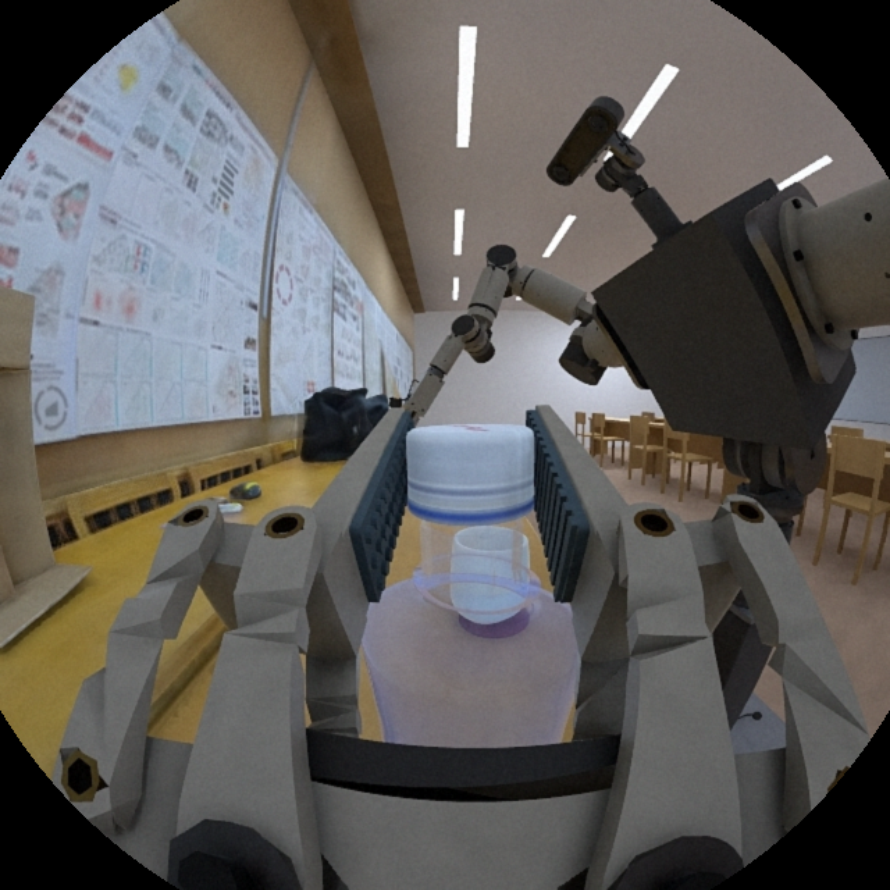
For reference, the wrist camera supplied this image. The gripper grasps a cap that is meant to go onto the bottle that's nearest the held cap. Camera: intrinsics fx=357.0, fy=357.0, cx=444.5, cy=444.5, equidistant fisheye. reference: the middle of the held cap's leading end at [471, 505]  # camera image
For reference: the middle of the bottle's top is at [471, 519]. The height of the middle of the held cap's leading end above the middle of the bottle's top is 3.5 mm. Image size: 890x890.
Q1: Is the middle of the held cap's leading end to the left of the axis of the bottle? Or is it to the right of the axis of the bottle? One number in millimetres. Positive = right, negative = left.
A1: 0.1
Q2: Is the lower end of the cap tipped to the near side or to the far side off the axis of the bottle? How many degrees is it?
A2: 0°
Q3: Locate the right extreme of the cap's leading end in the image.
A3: [533, 503]
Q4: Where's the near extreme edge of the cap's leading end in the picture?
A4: [471, 526]
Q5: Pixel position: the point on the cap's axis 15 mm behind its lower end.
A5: [470, 450]
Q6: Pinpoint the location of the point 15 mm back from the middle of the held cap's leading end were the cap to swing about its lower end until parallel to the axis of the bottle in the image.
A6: [470, 450]
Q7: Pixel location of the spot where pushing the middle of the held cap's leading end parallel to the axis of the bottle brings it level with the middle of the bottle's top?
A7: [471, 517]
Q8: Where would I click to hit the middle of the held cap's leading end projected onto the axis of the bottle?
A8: [470, 507]
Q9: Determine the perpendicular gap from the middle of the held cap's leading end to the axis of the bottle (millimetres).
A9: 1.6
